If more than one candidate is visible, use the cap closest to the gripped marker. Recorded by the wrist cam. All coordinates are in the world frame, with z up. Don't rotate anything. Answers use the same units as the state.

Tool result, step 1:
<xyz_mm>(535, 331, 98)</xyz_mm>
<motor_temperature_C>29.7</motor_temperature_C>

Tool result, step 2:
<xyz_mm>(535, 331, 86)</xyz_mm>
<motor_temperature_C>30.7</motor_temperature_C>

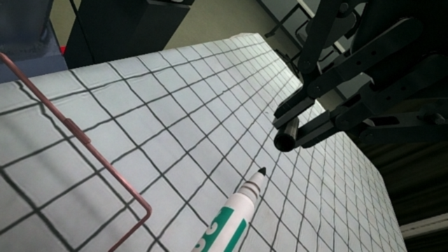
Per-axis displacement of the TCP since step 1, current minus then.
(0, 0, -12)

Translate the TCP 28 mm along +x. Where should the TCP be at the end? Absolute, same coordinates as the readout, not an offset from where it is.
(563, 331, 86)
